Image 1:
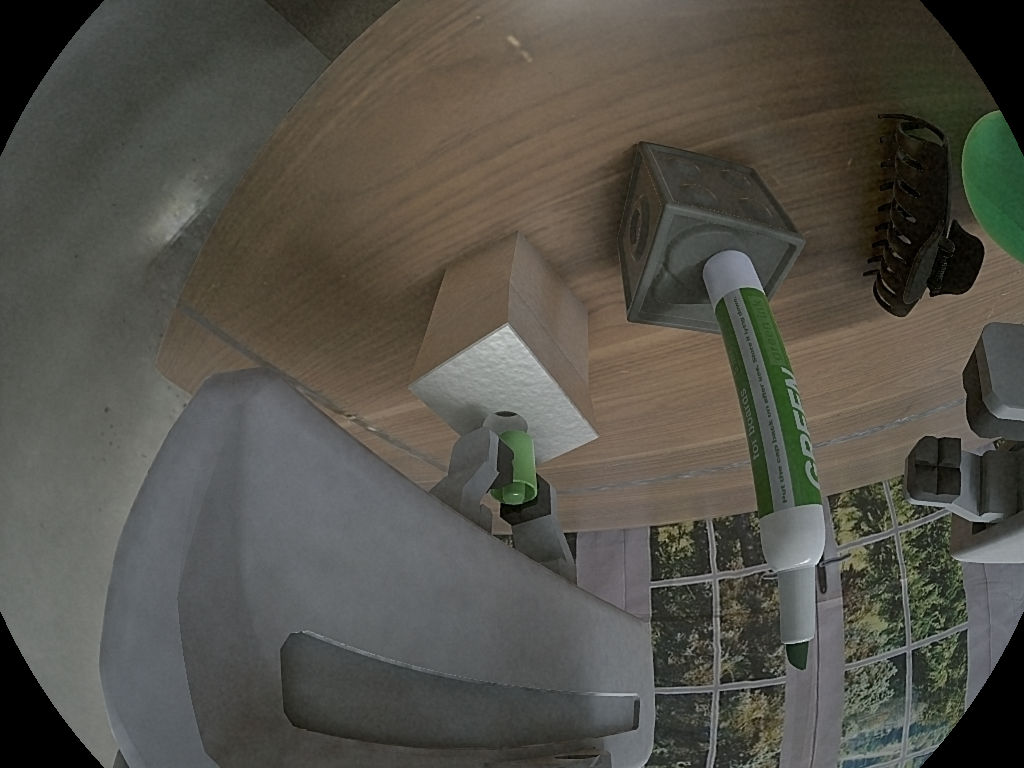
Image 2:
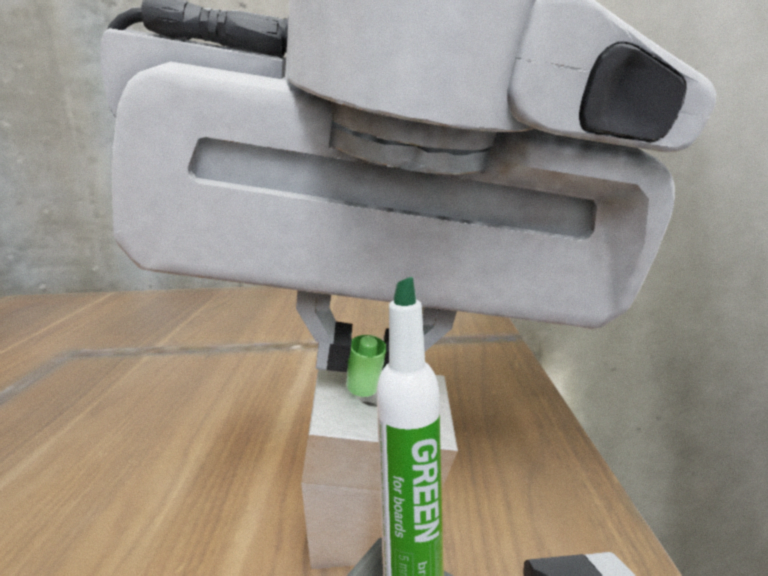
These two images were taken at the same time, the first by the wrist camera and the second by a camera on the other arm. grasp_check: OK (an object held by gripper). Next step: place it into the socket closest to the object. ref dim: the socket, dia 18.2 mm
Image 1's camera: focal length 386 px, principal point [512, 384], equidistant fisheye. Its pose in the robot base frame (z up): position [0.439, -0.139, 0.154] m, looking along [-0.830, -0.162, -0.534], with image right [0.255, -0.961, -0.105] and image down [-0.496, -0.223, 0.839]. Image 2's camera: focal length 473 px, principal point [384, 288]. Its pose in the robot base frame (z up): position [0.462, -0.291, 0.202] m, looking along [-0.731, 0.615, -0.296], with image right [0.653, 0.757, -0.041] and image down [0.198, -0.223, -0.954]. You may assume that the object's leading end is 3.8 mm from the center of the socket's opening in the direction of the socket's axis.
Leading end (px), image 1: [514, 442]
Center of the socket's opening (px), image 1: [505, 427]
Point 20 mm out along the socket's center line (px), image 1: [503, 465]
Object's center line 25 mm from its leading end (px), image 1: [513, 494]
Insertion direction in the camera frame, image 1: [0.01, -0.62, 0.79]
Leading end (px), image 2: [362, 385]
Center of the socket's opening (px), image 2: [373, 392]
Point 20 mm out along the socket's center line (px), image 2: [380, 361]
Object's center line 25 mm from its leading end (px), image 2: [368, 344]
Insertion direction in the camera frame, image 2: [-0.18, 0.83, 0.53]
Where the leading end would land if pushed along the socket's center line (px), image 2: [361, 391]
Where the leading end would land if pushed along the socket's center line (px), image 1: [514, 435]

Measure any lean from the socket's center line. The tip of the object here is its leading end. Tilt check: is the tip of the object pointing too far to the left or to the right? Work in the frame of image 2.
right

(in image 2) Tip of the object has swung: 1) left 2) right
2

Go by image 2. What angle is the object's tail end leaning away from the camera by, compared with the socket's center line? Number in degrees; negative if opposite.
1.5

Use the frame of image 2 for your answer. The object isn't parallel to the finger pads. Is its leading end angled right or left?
Right

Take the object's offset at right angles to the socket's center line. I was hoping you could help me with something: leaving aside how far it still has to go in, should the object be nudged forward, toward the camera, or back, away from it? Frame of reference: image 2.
back

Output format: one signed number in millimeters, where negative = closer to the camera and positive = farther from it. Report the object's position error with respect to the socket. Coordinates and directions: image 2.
-1
